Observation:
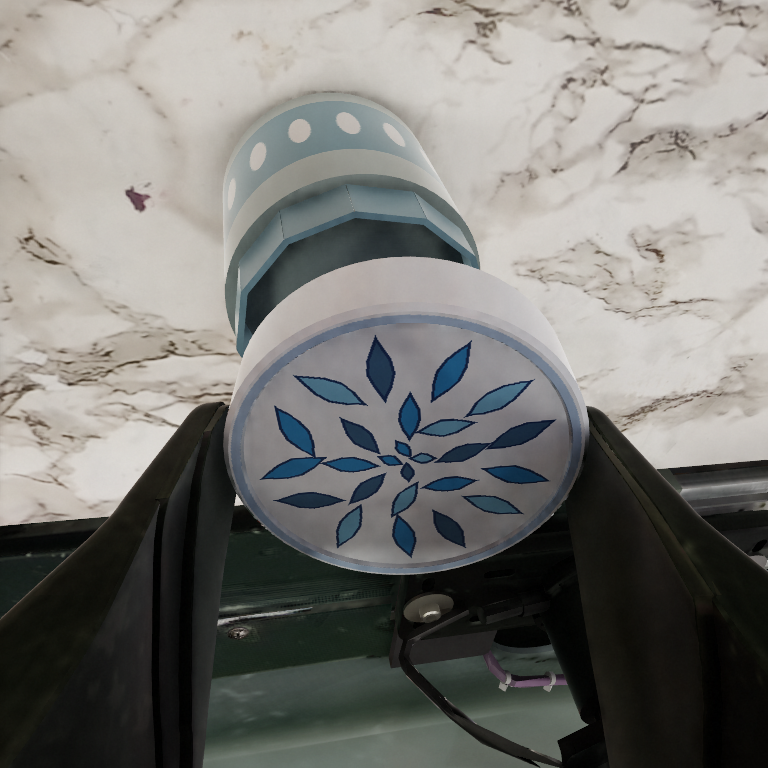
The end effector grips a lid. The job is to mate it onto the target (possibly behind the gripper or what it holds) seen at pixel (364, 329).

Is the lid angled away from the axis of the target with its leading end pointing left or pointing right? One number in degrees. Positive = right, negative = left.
8

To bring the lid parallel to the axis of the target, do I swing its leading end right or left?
Left

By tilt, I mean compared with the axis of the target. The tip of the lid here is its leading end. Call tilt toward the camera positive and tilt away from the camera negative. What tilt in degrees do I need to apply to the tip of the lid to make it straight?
+7°

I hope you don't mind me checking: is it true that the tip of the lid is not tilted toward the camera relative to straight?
Yes
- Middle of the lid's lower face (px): (402, 406)
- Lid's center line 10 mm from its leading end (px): (405, 441)
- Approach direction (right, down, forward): [-0.19, -0.65, 0.73]
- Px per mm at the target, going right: 4.5
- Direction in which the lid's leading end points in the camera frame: [-0.02, -0.60, 0.80]
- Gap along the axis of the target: 26.4 mm
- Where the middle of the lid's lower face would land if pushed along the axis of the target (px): (378, 326)
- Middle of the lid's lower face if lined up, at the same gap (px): (387, 409)
